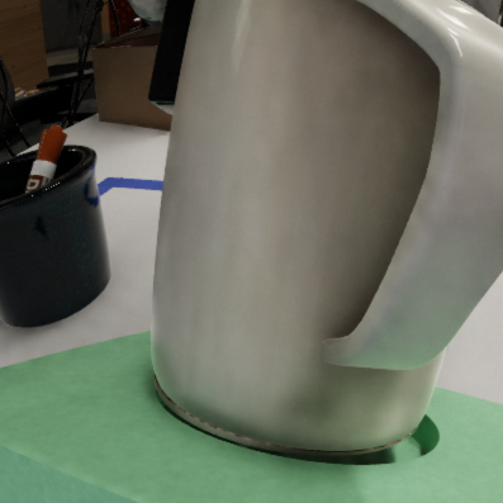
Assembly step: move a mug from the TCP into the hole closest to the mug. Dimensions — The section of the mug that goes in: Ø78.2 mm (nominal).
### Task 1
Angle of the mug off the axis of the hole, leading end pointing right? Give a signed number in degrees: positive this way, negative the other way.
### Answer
0
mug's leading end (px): (289, 386)
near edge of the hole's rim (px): (293, 459)
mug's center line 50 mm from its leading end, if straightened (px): (321, 210)

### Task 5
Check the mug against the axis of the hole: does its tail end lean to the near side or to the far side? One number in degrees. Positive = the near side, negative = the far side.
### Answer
7
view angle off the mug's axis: 68°

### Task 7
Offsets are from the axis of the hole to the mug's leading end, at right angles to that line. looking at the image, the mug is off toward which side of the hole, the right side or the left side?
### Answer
the left side
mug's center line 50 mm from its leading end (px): (320, 209)
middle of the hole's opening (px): (300, 401)

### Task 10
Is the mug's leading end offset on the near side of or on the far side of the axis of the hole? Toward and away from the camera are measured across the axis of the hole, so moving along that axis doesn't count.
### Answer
near side
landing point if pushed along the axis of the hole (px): (287, 401)
